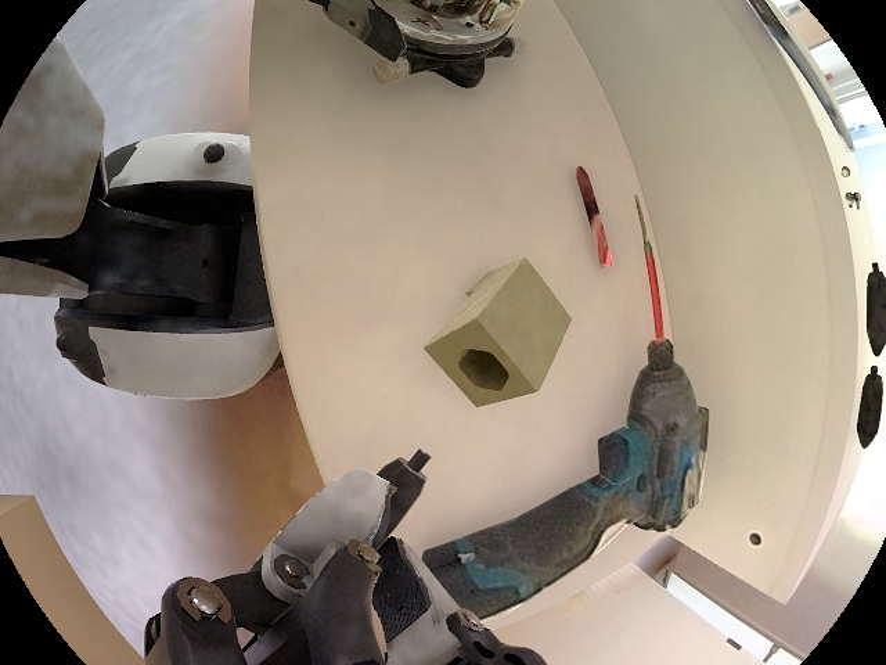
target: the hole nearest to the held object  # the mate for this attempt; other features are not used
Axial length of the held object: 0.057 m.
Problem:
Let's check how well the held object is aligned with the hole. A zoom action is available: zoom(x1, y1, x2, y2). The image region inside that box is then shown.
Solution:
zoom(350, 290, 580, 520)
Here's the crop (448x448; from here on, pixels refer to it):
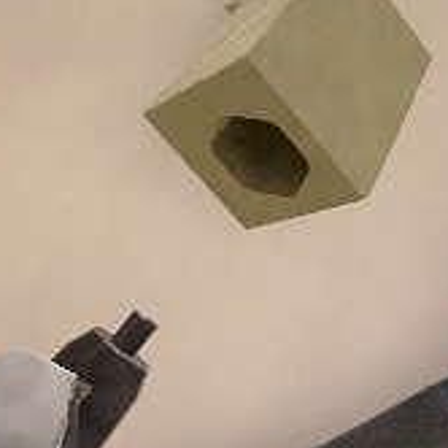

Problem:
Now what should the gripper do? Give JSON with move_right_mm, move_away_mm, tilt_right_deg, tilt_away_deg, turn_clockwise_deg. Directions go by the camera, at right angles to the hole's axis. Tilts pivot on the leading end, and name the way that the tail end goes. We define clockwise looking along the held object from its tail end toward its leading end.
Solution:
{"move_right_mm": -0.2, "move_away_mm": -10.6, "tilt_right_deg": 3, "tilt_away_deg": -28, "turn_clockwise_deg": 0}
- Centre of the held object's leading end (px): (146, 318)
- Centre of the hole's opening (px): (258, 157)
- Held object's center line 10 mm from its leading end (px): (111, 360)
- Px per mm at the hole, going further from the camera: 3.2
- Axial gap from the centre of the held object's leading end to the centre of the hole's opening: 35.0 mm
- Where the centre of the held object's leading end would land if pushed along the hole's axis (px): (241, 184)
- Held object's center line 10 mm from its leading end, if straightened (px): (114, 361)
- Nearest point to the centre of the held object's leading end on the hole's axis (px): (159, 298)
